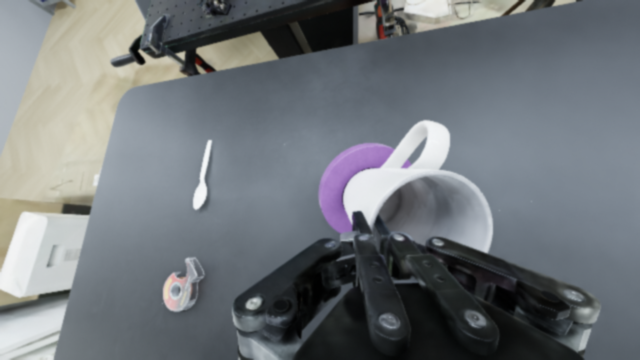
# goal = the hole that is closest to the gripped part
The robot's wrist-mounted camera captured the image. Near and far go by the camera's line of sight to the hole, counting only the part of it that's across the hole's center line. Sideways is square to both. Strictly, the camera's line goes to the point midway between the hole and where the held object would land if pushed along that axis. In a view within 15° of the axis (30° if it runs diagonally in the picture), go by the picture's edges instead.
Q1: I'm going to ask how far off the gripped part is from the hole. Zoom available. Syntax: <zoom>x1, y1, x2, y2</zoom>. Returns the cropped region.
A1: <zoom>230, 130, 450, 350</zoom>
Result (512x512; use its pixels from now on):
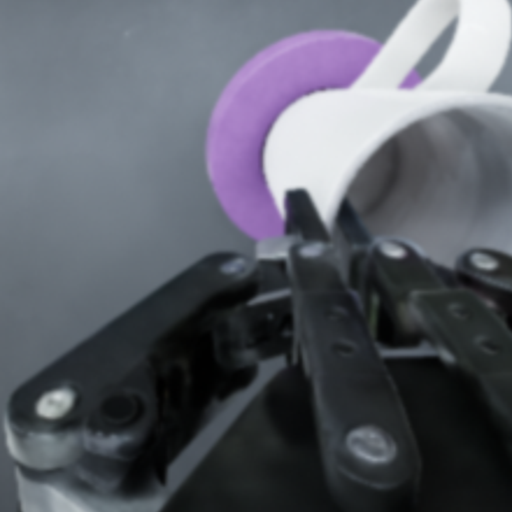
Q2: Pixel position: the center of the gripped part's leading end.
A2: (330,157)
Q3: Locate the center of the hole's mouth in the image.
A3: (326,152)
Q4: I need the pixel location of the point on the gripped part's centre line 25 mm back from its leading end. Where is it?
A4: (347,168)
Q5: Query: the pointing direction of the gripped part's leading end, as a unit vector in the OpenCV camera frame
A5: [-0.08, -0.12, 0.99]
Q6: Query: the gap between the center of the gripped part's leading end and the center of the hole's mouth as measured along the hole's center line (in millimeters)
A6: 12.0
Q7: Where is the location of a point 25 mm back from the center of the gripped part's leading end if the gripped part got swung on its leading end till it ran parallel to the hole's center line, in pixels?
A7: (351,179)
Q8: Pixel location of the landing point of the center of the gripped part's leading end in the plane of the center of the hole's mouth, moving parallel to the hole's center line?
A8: (322,148)
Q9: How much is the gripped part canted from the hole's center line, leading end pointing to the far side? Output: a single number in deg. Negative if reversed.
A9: 14
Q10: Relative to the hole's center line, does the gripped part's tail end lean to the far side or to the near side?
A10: Near side
